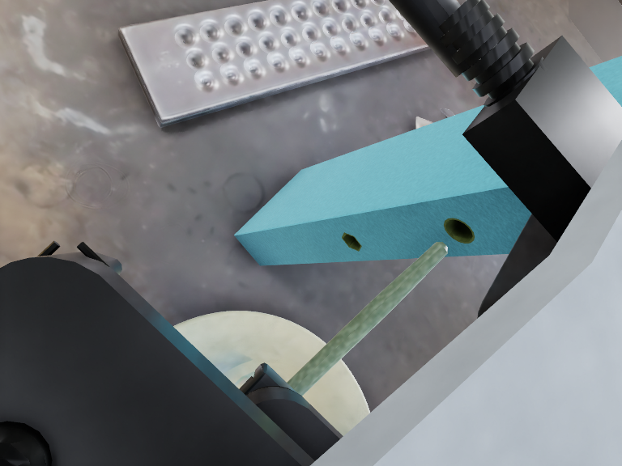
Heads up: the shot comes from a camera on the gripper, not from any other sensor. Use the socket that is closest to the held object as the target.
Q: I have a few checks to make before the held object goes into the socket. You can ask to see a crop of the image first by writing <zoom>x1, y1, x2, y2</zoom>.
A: <zoom>390, 180, 510, 300</zoom>
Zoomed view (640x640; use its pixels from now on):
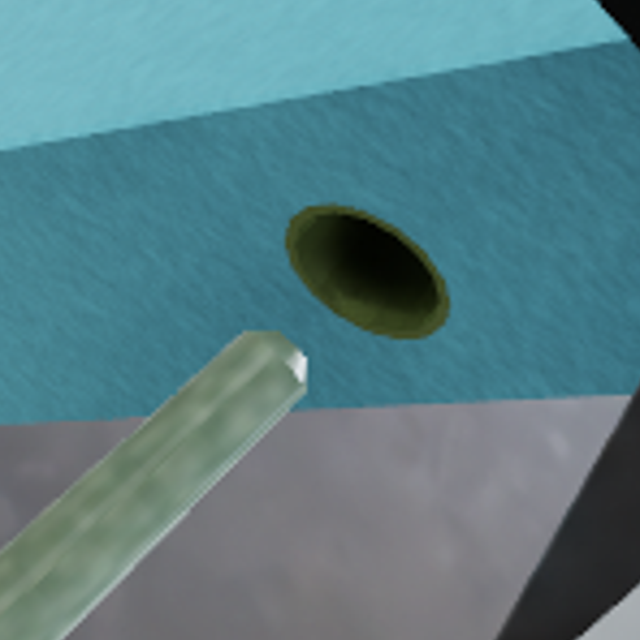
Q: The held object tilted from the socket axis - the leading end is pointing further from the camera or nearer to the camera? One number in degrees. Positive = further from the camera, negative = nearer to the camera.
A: -25
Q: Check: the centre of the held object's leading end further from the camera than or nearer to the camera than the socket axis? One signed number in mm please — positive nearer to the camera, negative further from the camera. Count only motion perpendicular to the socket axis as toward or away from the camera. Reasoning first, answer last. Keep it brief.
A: Leading end at [291, 345], socket at [366, 272]
Gap along the axis ≈ 5.5 mm
Pushed straight in, it lands at [349, 269]
Its miss has a component of 7.0 px further from the camera
Scale that way ≈ 12.2 px/mm
Offset = 7.0 / 12.2 = 0.6 mm
Final answer: -0.6
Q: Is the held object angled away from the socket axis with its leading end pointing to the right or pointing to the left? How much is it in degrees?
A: right, 8 degrees
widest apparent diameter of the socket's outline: 164 px
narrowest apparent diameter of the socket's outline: 93 px
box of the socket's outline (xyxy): [296, 212, 438, 331]
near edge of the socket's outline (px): [395, 235]
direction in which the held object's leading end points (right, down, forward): [0.72, -0.70, -0.02]
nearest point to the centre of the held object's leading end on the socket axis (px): [307, 349]
